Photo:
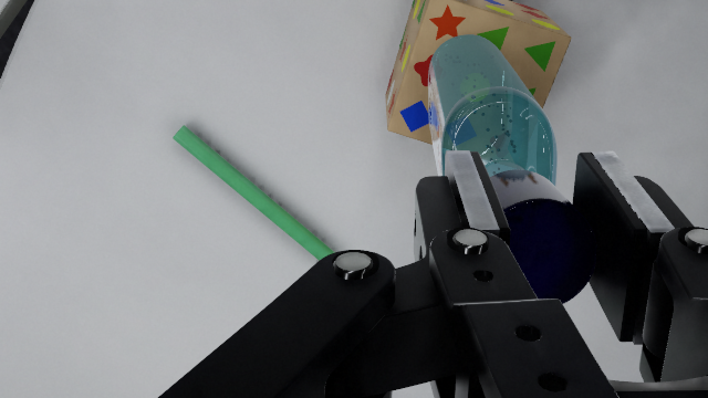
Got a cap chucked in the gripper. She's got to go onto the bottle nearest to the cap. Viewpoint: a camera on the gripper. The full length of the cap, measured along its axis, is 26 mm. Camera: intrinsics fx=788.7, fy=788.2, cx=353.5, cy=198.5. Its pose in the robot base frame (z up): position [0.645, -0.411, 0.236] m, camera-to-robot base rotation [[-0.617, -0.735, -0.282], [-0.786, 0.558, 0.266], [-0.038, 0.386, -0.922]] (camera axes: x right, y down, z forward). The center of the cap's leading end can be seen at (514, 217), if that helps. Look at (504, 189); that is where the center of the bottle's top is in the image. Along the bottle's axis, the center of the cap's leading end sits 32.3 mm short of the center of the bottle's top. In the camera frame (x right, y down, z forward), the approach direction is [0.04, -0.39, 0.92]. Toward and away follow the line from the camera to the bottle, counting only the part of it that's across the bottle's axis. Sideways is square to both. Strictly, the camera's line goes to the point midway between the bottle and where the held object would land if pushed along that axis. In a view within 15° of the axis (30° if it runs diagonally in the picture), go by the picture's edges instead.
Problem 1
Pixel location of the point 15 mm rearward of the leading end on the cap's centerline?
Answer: (527, 238)

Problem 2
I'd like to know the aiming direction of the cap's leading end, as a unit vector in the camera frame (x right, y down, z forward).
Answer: [0.03, -0.26, 0.96]

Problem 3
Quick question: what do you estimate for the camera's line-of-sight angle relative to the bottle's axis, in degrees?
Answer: 24°

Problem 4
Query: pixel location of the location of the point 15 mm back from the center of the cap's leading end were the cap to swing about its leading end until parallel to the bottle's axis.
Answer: (525, 247)

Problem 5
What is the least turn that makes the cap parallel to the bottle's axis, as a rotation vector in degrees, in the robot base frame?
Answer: [-5, -6, 0]

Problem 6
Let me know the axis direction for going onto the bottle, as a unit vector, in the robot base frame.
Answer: [0.00, 0.00, -1.00]

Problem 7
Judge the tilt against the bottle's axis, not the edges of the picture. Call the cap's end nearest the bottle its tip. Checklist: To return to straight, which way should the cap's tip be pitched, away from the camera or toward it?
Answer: The tip should be pitched 7° toward the camera.

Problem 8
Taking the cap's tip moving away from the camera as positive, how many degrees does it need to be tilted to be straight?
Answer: -7°

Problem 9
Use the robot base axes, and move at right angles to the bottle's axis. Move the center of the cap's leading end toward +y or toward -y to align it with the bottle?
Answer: +y

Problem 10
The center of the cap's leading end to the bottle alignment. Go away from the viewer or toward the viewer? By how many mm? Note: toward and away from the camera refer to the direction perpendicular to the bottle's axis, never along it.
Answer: Away, 6.6 mm
